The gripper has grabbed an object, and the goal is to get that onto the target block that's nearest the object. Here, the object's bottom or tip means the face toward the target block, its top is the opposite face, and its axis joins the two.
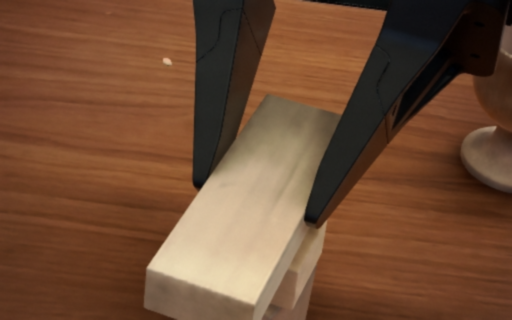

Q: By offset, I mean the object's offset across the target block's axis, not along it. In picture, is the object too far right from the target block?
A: No
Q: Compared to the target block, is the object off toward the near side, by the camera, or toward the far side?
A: Toward the near side, 4.4 mm.
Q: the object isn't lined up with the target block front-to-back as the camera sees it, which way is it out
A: forward, toward the camera
